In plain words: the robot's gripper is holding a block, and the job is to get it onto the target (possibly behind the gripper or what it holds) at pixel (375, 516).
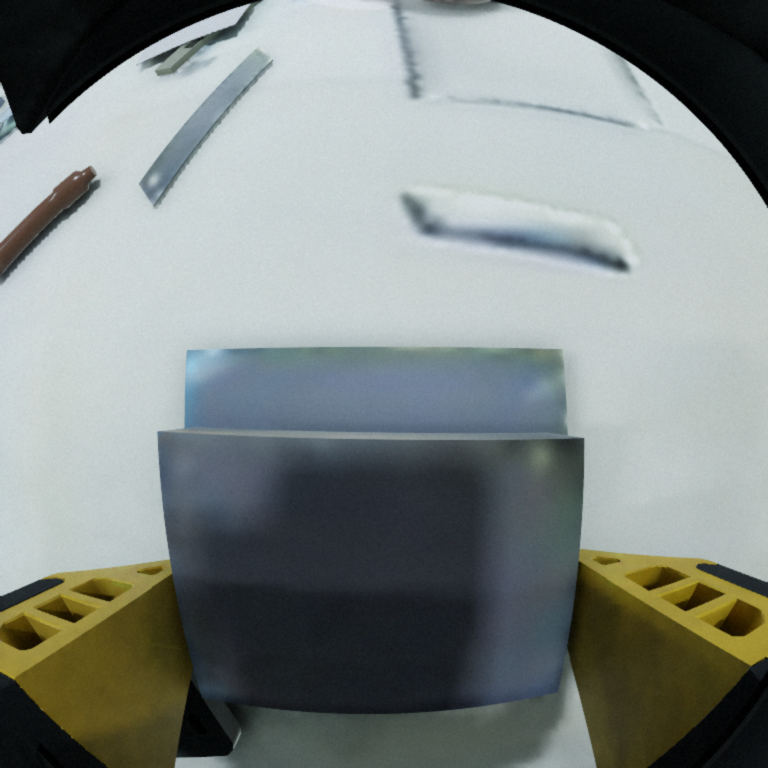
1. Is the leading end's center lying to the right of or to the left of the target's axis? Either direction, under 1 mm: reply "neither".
neither
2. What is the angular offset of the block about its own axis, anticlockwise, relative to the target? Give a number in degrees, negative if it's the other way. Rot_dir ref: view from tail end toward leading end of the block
0
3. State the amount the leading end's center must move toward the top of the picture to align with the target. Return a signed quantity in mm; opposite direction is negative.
9.2
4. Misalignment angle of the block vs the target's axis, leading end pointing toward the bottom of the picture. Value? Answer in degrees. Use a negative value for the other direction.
-4
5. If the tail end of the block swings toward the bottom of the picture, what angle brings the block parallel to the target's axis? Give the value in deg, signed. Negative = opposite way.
-4
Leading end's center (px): [374, 563]
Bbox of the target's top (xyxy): [186, 345, 563, 649]
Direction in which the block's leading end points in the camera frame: [-0.02, 0.05, 1.00]
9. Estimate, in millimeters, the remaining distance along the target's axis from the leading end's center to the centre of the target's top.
Unclear from nearly end-on: roughly 7 to 20 mm. A side view would settle it.
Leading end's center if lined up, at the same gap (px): [375, 528]
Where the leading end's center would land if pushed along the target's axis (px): [375, 547]
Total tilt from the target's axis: 4 degrees
